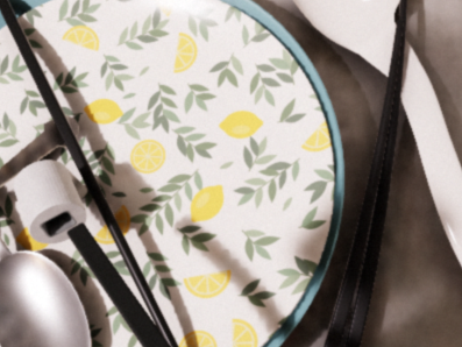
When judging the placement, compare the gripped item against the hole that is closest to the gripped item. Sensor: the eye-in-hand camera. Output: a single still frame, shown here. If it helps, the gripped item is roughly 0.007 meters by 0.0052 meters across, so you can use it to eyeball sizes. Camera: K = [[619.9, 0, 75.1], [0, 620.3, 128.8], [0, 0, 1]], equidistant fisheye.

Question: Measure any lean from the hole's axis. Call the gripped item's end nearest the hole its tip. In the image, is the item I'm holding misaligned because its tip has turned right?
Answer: No
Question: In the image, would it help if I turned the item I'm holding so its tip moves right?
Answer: Yes
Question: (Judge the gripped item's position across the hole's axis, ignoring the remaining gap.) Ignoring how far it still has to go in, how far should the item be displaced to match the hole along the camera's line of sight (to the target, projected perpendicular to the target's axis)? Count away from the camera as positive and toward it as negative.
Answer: +10 mm
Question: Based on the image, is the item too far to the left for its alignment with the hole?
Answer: No
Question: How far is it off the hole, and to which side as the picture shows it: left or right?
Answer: 5 mm to the right
